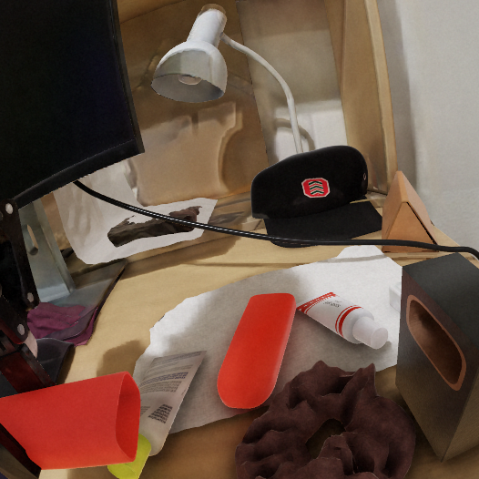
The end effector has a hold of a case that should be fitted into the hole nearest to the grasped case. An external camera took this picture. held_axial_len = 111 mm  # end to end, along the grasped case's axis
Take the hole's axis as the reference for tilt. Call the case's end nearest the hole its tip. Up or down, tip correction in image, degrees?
Up 3°

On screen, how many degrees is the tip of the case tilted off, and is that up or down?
3°, down

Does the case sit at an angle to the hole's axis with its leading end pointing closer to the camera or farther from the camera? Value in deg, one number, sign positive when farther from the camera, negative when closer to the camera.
3

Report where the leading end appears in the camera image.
(128, 414)

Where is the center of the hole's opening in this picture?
(432, 340)

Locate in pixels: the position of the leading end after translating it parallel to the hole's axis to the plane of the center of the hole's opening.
(429, 327)

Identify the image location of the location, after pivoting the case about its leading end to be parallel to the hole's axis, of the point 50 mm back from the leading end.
(47, 431)
